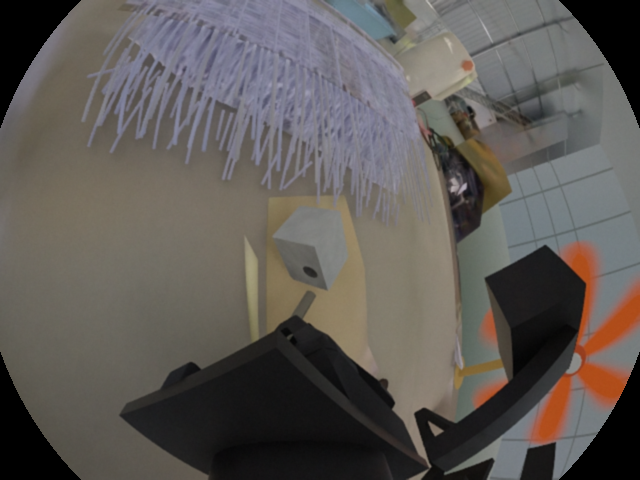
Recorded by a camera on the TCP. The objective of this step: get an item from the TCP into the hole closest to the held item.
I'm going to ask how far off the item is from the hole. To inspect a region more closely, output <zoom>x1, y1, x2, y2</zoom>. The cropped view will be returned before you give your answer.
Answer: <zoom>250, 240, 350, 340</zoom>
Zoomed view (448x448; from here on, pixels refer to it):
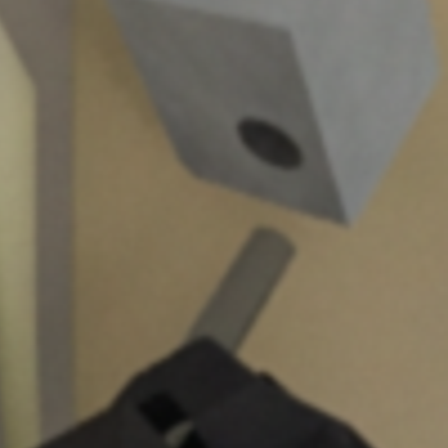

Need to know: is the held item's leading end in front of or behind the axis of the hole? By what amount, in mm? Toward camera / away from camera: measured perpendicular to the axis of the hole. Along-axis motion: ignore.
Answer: 6 mm behind

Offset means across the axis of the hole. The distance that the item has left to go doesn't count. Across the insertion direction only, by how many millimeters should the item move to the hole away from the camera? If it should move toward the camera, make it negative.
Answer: -6 mm

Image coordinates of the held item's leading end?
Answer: (274, 241)

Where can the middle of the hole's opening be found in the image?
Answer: (269, 144)

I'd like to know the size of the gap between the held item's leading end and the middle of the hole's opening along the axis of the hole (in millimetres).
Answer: 12

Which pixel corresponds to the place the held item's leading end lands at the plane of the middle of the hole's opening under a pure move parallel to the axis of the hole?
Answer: (307, 188)

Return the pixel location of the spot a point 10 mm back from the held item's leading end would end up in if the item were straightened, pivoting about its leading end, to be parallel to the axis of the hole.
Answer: (244, 289)
